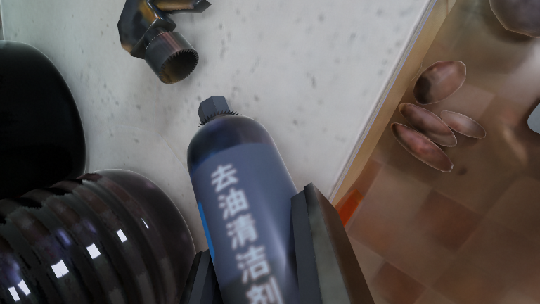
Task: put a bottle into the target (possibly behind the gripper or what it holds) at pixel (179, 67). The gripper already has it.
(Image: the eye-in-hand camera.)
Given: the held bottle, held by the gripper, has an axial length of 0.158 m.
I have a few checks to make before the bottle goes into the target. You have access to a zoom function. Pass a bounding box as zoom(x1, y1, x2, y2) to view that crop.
zoom(120, 50, 300, 230)
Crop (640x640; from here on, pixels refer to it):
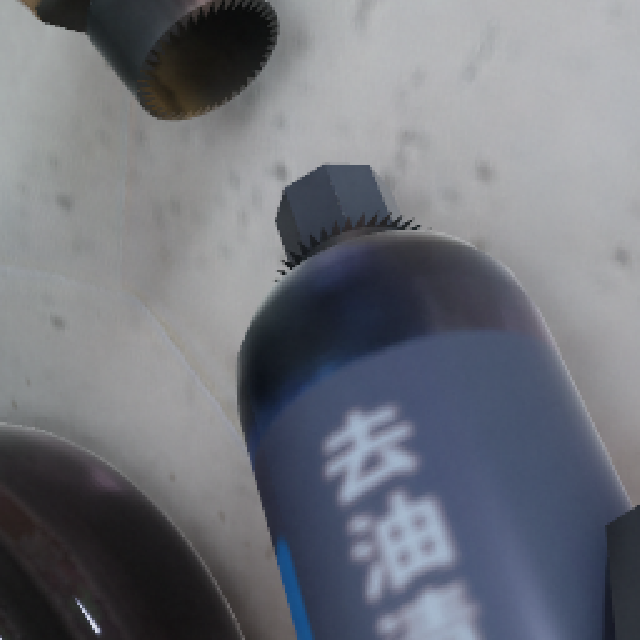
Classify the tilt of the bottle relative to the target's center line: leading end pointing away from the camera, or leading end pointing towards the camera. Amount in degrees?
away, 21°
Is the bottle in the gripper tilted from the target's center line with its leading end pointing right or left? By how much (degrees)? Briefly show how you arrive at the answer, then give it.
Leading end at [333, 205]
50 mm back along its center line: [420, 441]
If it were straight, that would be at [515, 422]
The difference has a component of 80.6 px left
At about 6.29 px/mm, that's 80.6 / 6.29 = 12.8 mm
Its tail end leans asin(12.8 / 50) = 15° that way, so its leading end points right
Answer: right, 15°
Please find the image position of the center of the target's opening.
[211, 61]
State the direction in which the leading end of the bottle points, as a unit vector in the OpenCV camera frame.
[-0.36, -0.79, 0.50]
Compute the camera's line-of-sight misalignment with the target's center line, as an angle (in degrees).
58°
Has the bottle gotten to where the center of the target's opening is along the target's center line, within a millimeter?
no
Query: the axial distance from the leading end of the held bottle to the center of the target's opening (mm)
36.2 mm
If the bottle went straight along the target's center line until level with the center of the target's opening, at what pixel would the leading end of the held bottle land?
[212, 60]
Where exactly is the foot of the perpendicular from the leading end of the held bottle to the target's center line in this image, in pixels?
[332, 206]
